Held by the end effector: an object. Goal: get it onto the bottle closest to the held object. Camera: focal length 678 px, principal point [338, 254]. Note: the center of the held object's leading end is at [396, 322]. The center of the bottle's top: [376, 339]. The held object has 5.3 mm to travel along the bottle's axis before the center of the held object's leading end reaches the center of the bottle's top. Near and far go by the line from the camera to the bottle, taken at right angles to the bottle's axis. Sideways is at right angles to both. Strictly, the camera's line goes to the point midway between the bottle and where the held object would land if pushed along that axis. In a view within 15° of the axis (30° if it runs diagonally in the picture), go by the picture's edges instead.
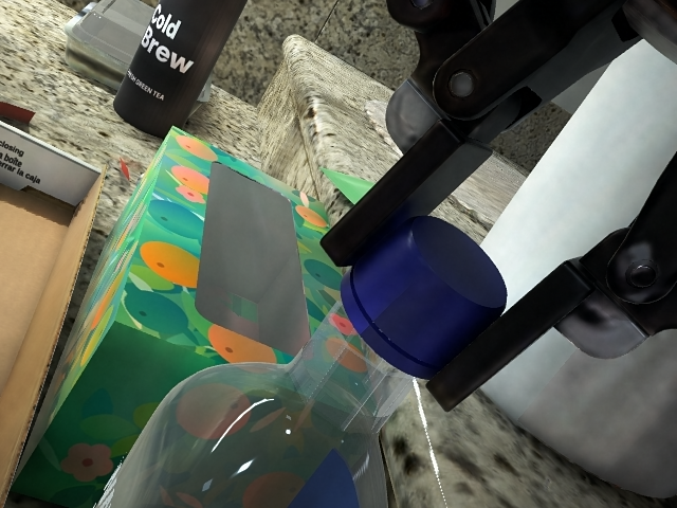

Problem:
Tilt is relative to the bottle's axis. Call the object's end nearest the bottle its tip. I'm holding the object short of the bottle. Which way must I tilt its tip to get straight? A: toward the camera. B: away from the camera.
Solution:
A

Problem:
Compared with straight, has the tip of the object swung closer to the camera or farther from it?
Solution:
farther

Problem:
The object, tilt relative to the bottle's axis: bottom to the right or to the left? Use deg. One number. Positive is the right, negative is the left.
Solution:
-7

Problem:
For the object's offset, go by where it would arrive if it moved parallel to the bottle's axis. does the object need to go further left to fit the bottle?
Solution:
yes

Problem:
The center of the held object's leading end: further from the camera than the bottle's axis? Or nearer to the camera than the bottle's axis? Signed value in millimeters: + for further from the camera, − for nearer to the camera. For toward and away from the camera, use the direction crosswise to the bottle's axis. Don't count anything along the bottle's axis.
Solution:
1.8

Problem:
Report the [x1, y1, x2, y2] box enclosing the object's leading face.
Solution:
[338, 268, 453, 382]

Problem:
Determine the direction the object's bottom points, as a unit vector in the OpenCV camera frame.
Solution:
[-0.56, 0.65, 0.51]

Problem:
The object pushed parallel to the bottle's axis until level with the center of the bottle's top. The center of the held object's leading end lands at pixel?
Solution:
[384, 340]

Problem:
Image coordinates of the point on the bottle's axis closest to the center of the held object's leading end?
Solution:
[389, 321]

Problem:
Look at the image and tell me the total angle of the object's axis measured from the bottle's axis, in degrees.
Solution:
12 deg
